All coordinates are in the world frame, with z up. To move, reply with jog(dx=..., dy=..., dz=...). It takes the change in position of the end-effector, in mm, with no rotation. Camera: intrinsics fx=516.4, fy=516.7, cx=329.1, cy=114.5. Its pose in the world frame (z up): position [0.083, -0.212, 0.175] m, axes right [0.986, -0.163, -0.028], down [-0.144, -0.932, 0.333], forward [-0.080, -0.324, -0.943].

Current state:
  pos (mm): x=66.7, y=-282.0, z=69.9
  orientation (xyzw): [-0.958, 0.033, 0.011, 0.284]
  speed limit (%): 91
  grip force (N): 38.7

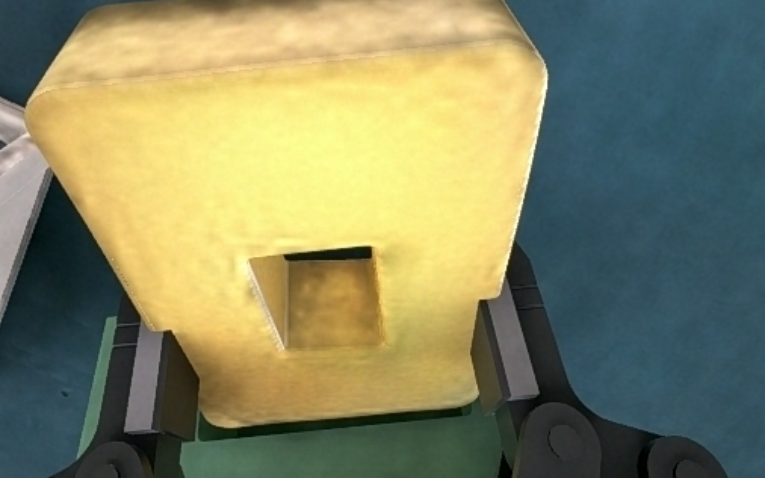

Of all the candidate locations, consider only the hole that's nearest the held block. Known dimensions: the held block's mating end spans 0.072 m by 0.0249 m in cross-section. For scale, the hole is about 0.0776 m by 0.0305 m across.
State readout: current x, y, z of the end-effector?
x=66.7, y=-282.0, z=69.9
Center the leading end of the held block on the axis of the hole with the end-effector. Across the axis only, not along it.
jog(dx=-4.1, dy=1.2, dz=-2.0)
